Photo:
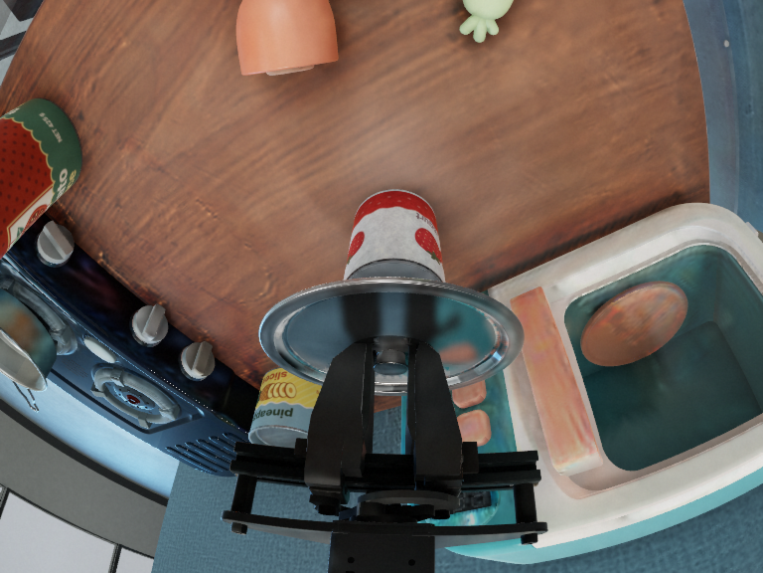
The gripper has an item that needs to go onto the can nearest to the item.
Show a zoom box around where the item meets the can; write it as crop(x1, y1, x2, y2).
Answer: crop(240, 150, 560, 470)
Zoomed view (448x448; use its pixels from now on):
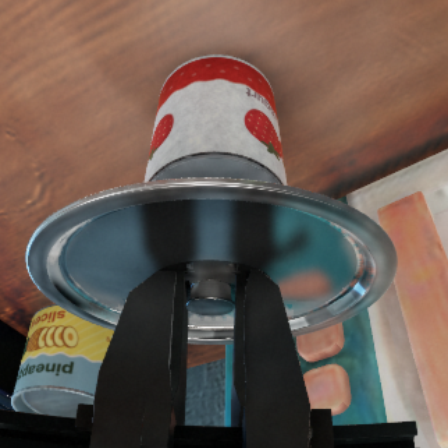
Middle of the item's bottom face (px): x=211, y=275
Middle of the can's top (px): x=215, y=215
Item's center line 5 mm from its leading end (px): x=211, y=292
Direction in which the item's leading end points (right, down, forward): [0.03, -0.83, 0.56]
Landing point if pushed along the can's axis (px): x=212, y=215
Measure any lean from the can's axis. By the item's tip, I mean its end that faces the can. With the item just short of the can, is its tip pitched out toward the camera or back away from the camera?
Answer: Out toward the camera
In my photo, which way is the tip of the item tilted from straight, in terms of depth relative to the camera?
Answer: Toward the camera
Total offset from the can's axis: 0.7 mm
